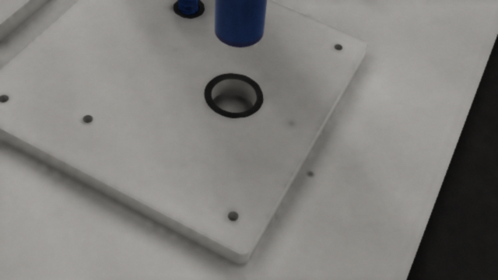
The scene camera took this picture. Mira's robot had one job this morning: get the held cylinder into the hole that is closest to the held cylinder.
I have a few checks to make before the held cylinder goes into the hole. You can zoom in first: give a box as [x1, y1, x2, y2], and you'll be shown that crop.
[140, 0, 310, 170]
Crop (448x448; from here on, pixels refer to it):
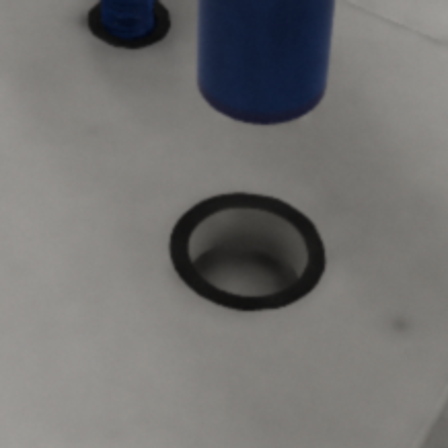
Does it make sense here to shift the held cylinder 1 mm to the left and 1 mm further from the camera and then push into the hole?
Not yet. That move goes the wrong way. Swing the held cylinder's top 4° to the right, pivoting on its leading end. Shift the held cylinder 1 mm to the right and 1 mm further from the camera. Then push it straight in.
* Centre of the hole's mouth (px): (248, 250)
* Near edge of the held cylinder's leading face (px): (255, 127)
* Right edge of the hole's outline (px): (308, 258)
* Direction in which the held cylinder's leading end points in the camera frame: [-0.05, 0.60, 0.80]
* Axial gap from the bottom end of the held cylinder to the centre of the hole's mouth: 32 mm
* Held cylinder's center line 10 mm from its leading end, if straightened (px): (270, 18)
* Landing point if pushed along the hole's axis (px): (238, 253)
